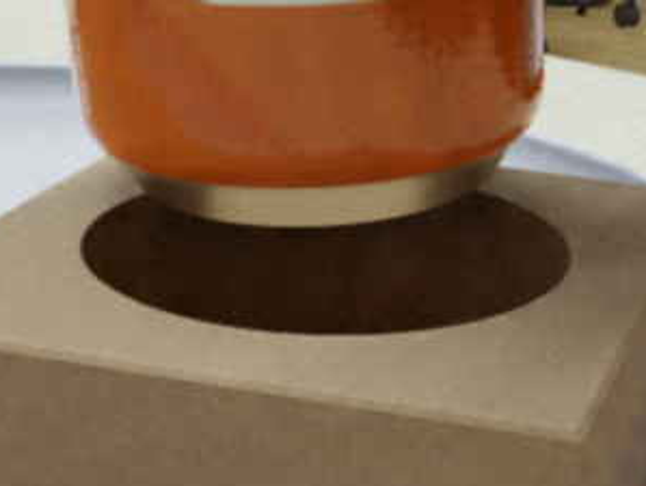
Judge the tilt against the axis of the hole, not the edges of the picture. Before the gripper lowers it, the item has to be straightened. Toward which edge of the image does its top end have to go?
Right
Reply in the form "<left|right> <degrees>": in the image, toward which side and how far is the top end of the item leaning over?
left 4
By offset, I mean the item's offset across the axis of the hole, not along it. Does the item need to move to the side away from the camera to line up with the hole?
No
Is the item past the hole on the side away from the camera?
Yes
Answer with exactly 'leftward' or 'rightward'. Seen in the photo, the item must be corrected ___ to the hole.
rightward
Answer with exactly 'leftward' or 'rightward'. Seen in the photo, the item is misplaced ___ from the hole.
leftward
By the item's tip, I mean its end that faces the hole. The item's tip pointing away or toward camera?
away
